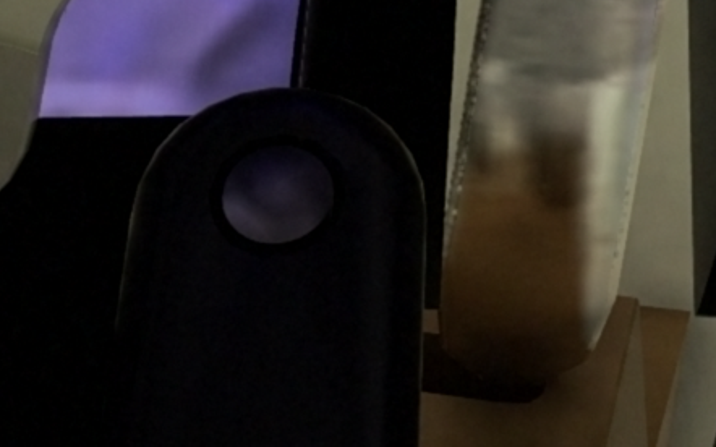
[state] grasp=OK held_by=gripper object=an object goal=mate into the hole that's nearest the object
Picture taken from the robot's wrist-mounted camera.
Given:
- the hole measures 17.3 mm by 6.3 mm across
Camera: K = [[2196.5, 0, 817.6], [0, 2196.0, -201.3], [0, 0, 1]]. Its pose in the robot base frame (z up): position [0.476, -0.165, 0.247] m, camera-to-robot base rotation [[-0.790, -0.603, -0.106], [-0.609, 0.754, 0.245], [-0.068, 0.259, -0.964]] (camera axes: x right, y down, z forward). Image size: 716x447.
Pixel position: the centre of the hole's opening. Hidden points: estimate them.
[458, 366]

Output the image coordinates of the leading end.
[511, 370]

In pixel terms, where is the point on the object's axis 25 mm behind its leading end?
[531, 250]

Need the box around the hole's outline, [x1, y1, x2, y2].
[366, 330, 549, 402]

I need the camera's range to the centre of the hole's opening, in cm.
21.9 cm

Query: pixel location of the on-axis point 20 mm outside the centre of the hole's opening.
[437, 246]

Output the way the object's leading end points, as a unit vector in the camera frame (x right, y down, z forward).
[-0.17, 0.61, 0.77]

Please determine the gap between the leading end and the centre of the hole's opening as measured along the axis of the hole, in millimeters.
1.1

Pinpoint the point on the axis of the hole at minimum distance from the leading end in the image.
[457, 360]

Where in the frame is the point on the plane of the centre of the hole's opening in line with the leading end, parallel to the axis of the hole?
[512, 376]

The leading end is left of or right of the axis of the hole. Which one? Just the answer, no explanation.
right

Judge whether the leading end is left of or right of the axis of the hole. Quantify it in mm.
4.9 mm right

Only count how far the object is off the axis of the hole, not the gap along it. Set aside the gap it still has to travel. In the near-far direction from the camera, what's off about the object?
It's too near the camera.

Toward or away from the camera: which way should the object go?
Away from the camera

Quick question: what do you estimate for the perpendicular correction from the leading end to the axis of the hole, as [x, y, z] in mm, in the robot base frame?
[4.6, 2.8, -0.4]

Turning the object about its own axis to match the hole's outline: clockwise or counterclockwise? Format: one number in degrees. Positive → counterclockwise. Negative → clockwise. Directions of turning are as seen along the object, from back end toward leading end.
-8

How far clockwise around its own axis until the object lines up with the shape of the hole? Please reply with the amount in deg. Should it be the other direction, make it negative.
8

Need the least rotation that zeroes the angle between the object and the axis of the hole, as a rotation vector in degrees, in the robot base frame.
[3, 7, 8]

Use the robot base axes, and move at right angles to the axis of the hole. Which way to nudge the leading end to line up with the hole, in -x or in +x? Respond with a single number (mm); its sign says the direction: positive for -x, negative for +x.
-4.6

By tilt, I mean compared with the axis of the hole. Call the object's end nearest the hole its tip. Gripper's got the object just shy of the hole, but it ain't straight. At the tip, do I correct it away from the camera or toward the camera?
Toward

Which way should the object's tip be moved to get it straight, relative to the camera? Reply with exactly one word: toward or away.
toward

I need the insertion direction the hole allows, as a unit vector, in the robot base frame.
[-0.48, 0.72, -0.49]
